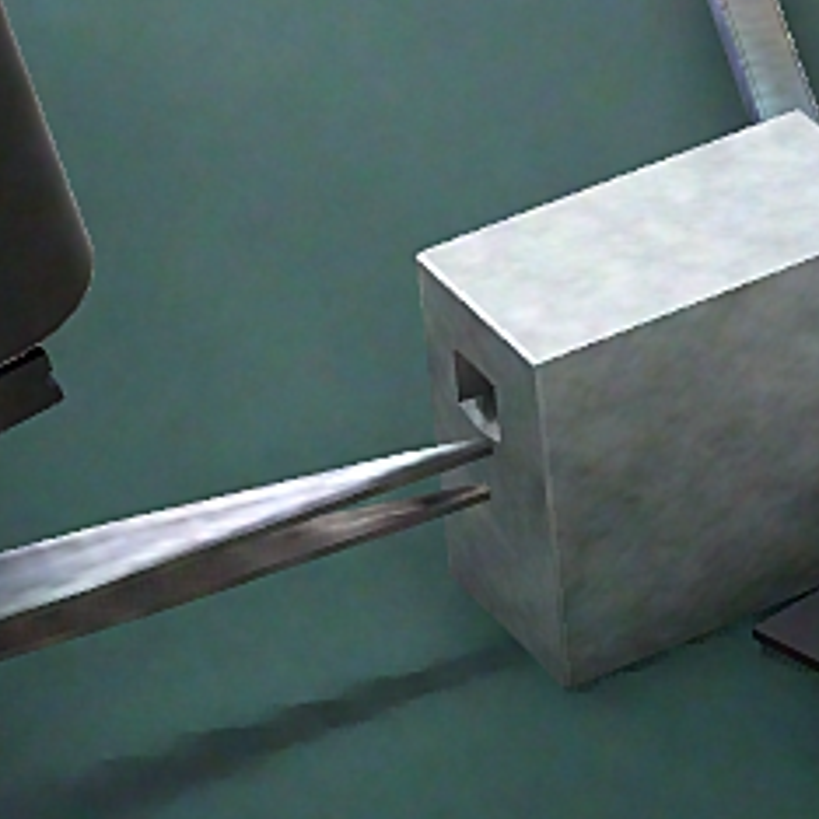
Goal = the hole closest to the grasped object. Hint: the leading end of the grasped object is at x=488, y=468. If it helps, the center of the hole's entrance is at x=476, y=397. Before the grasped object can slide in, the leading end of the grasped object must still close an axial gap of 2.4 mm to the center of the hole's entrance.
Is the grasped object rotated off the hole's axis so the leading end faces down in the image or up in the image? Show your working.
Leading end at x=488, y=468
30 mm back along its center line: x=213, y=547
If it were straight, that would be at x=224, y=571
The difference has a component of 26.6 px up in the image
At about 10.14 px/mm, that's 26.6 / 10.14 = 2.6 mm
Its rear end leans asin(2.6 / 30) = 5° that way, so its leading end points down in the image
Final answer: down
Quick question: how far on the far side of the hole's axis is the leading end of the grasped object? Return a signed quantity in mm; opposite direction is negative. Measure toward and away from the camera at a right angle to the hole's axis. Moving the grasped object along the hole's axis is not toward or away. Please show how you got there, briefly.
Leading end at x=488, y=468, hole at x=476, y=397
Gap along the axis ≈ 2.4 mm
Pushed straight in, it lands at x=509, y=460
Its miss has a component of 7.4 px toward the camera
Scale that way ≈ 3.63 px/mm
Offset = 7.4 / 3.63 = 2.0 mm
Final answer: -2.0
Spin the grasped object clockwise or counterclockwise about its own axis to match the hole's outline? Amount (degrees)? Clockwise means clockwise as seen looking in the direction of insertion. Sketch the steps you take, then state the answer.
Across its leading end, its midline runs from x=488, y=495 to x=489, y=441
Matched to the hole, that would run from x=490, y=497 to x=487, y=439
So it's rolled about 6° clockwise
Final answer: counterclockwise, 6 degrees
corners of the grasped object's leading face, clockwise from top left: x=485, y=435, x=492, y=446, x=492, y=500, x=484, y=490
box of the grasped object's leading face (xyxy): [484, 435, 492, 500]
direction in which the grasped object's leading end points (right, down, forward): [0.92, -0.26, 0.28]
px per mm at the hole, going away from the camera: 3.6
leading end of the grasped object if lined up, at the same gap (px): x=456, y=405
